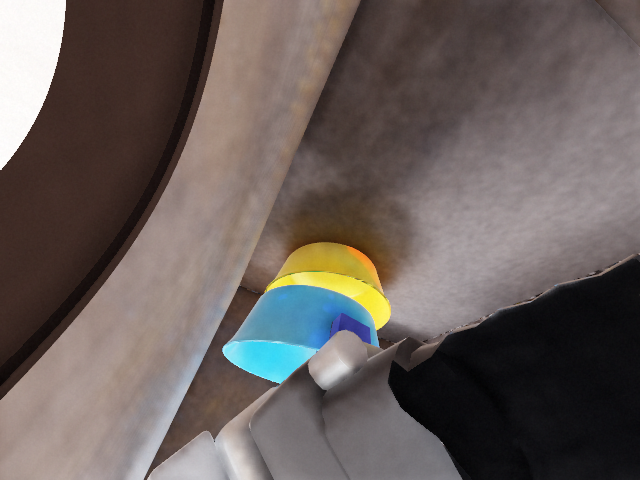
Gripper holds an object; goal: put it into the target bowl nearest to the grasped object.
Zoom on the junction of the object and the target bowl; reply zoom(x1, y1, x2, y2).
zoom(210, 140, 490, 420)
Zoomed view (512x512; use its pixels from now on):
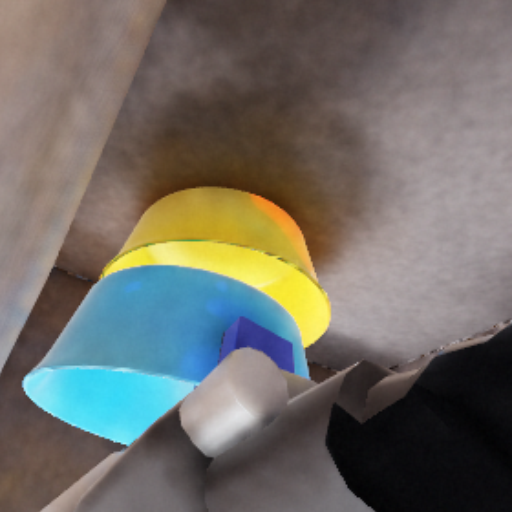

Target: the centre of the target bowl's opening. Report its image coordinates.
(211, 310)

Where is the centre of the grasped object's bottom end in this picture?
(193, 318)

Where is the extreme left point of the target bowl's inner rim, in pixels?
(102, 294)

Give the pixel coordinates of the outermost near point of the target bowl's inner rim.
(222, 241)

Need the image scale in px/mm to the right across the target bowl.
2.0

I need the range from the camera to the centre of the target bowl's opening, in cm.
21.9 cm

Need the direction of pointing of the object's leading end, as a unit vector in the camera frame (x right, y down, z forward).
[0.18, -0.71, 0.68]

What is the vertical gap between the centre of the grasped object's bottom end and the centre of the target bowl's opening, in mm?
14 mm

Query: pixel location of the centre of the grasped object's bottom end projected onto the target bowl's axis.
(207, 336)

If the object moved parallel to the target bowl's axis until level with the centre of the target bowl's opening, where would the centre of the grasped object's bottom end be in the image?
(197, 292)

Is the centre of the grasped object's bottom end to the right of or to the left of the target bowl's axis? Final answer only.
left

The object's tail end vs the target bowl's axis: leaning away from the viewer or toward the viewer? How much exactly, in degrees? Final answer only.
away, 3°

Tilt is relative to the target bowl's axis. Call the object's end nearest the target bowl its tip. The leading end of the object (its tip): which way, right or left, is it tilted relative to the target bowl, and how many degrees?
Right, 3°

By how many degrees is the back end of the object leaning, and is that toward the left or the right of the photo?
3°, toward the left.

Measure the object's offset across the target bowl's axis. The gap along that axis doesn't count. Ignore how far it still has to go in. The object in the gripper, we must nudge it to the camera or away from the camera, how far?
Away from the camera, 16 mm.

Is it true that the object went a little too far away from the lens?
No
